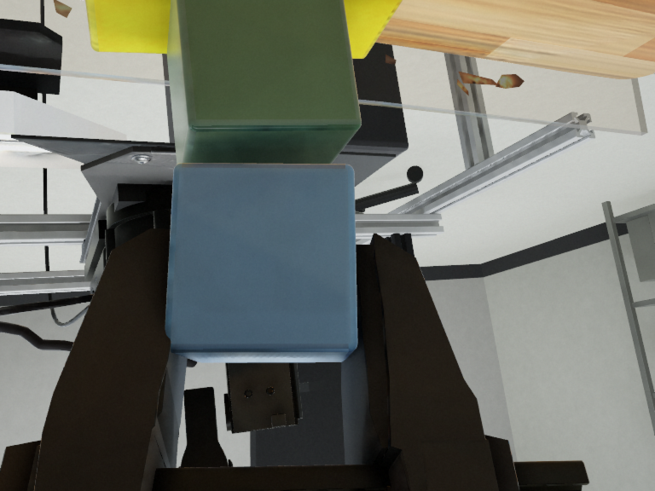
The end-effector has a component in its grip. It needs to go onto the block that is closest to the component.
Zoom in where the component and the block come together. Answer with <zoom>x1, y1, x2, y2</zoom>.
<zoom>110, 10, 440, 340</zoom>
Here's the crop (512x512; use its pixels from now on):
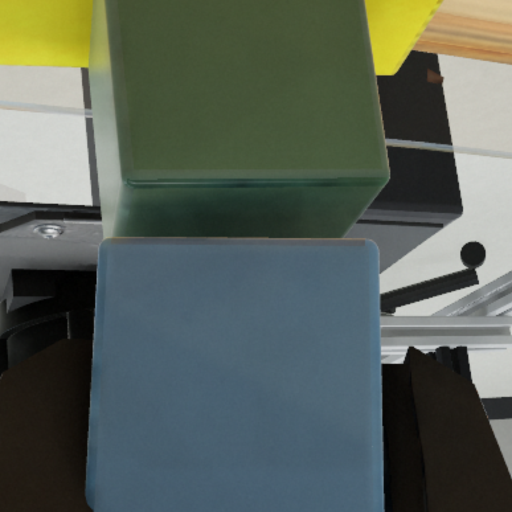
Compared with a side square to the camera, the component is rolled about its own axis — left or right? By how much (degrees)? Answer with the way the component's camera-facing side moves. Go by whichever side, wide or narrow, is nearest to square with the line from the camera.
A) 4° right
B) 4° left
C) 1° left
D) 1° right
B
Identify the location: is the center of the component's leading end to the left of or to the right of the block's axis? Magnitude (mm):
0.2 mm right
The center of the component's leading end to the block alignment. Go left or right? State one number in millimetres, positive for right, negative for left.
-0.2
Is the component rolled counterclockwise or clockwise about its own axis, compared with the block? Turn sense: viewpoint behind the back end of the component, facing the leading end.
counterclockwise
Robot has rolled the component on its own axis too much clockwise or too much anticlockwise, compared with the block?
anticlockwise
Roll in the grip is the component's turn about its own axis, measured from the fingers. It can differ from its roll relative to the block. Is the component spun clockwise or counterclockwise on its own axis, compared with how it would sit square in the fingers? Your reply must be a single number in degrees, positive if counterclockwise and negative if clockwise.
6
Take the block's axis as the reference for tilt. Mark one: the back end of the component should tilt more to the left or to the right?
right
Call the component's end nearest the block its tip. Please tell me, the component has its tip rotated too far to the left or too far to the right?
Too far to the right.
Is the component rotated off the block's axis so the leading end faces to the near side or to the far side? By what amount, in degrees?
1° to the far side
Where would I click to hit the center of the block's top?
[239, 232]
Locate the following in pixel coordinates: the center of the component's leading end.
[246, 279]
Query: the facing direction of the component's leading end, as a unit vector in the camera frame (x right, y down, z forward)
[0.00, -0.97, 0.24]
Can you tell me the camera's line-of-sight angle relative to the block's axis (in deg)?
70
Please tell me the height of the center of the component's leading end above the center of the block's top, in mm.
5.8
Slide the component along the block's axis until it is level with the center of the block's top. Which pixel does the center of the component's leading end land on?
[241, 232]
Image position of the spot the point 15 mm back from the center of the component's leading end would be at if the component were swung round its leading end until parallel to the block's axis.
[261, 405]
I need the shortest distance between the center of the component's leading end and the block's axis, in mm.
0.2
